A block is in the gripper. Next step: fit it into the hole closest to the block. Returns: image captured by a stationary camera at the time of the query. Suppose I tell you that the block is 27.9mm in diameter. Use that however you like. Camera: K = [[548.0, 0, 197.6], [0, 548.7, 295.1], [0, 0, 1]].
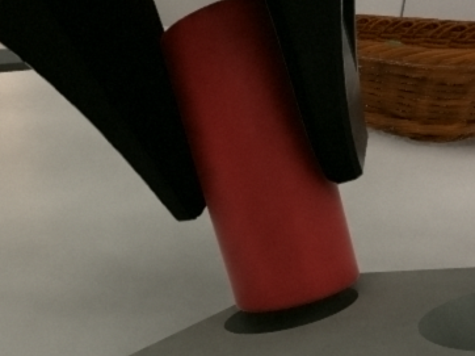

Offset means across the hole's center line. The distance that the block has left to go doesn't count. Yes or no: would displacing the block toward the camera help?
Yes

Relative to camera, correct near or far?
Near

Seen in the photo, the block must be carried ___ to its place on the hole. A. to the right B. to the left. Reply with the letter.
B
